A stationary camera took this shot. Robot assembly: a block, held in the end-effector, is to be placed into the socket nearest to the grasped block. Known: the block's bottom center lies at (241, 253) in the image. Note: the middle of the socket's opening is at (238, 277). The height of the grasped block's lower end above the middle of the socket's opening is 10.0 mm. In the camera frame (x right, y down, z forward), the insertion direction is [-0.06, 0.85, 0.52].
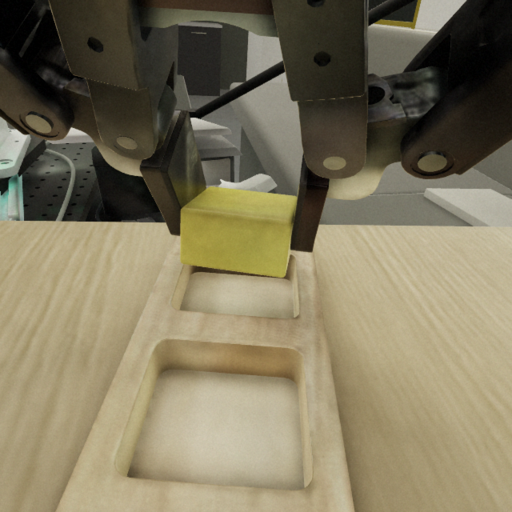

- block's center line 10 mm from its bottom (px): (243, 223)
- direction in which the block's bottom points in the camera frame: [-0.08, 0.92, 0.38]
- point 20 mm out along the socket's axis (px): (241, 224)
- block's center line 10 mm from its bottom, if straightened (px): (242, 225)
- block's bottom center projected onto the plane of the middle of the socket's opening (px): (239, 278)
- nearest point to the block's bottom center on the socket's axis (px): (240, 252)
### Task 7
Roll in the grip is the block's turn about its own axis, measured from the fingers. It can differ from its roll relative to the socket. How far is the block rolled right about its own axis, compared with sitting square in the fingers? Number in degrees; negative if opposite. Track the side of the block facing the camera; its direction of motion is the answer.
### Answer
-1
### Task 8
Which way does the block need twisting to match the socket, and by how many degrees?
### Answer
Counterclockwise, 7°
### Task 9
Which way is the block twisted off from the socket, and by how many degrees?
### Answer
Clockwise, 7°
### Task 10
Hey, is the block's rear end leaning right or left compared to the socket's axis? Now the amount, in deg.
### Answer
1 degree right
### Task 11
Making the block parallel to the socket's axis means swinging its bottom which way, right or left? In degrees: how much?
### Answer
1 degree right
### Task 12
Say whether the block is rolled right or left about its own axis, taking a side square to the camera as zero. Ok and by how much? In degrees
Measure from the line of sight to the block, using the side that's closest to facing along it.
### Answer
9 degrees left
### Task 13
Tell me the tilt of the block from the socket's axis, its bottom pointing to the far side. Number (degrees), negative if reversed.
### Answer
-9
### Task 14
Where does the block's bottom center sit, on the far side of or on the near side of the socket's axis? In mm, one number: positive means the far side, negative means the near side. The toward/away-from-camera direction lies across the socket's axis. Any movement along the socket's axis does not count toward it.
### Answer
-1
